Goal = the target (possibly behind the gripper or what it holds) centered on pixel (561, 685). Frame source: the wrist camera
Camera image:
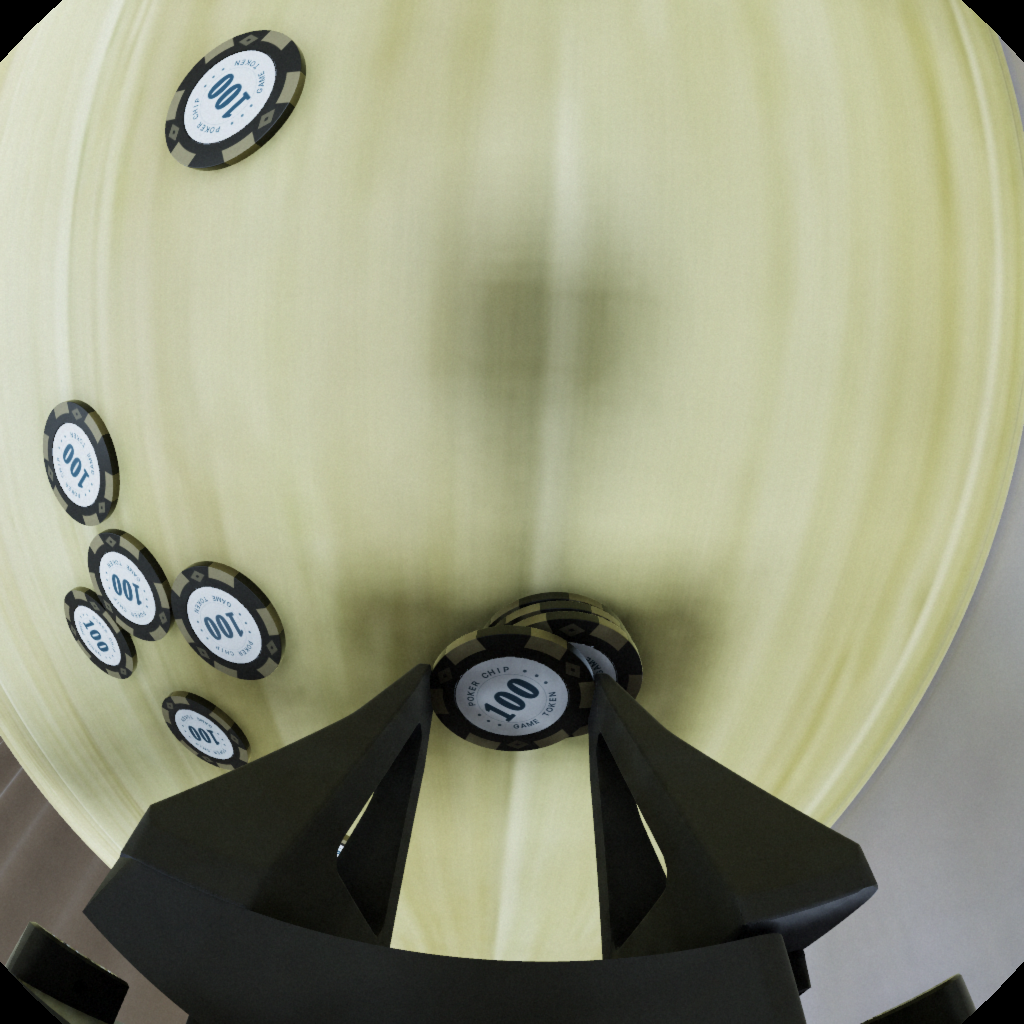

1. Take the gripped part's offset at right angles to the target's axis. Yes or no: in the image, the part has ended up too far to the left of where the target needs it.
Yes

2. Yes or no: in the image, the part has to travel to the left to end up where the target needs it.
No

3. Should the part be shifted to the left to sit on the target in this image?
No

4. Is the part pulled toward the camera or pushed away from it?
pushed

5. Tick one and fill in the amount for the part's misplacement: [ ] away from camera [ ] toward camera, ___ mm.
Away from camera, 0.7 mm

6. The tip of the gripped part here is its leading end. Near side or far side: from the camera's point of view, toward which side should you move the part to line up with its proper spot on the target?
Near side
